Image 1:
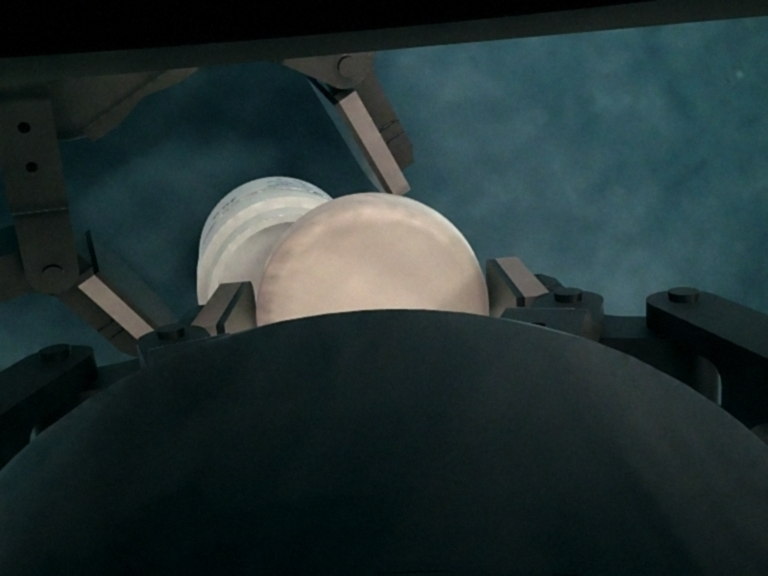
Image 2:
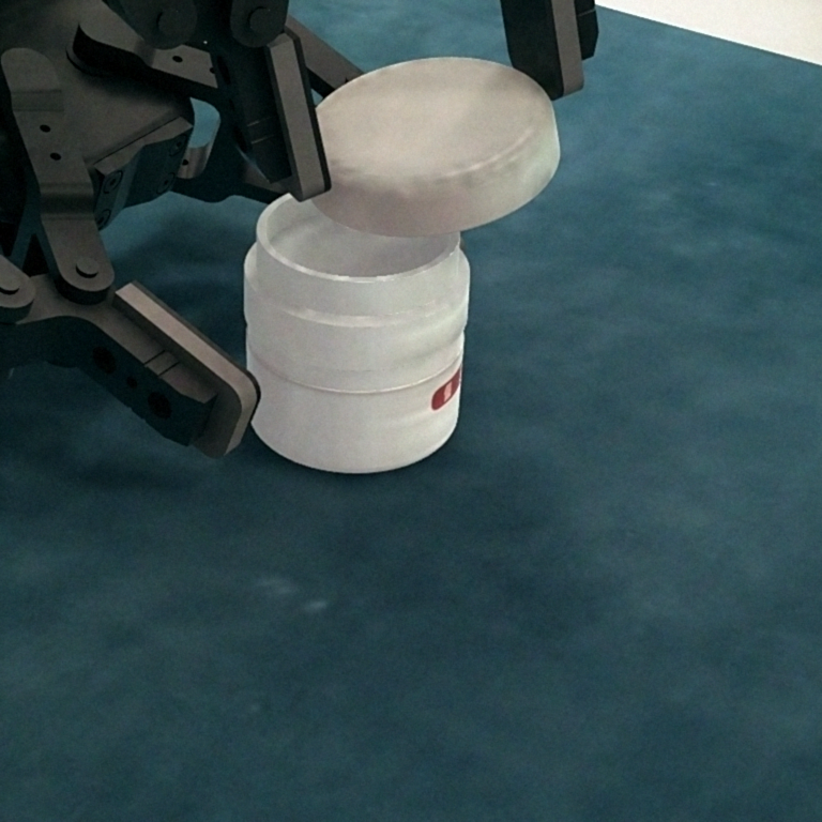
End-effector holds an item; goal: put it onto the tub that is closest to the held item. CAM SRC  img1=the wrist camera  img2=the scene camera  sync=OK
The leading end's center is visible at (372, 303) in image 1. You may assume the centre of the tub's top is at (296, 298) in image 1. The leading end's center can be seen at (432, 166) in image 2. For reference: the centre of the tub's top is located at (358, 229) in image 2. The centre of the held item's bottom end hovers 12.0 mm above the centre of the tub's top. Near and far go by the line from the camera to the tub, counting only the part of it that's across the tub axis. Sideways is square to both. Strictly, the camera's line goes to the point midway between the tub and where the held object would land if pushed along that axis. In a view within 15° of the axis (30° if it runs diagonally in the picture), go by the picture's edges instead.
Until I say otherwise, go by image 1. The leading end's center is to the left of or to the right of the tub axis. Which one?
right

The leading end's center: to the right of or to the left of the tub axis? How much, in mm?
16.1 mm right

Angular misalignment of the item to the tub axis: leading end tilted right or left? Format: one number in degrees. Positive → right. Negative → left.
10

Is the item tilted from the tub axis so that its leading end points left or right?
right

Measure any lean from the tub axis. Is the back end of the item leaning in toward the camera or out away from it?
toward

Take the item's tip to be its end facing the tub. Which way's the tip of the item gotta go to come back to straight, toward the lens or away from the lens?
Toward
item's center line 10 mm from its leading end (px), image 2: (426, 126)
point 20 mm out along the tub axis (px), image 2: (360, 146)
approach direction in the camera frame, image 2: [-0.04, 0.83, 0.56]
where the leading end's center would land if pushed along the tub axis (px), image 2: (430, 214)
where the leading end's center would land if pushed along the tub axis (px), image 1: (362, 289)

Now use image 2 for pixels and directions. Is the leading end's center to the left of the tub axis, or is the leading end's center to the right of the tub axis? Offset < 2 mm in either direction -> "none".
right

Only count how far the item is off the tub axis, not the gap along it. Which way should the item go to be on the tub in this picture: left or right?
left
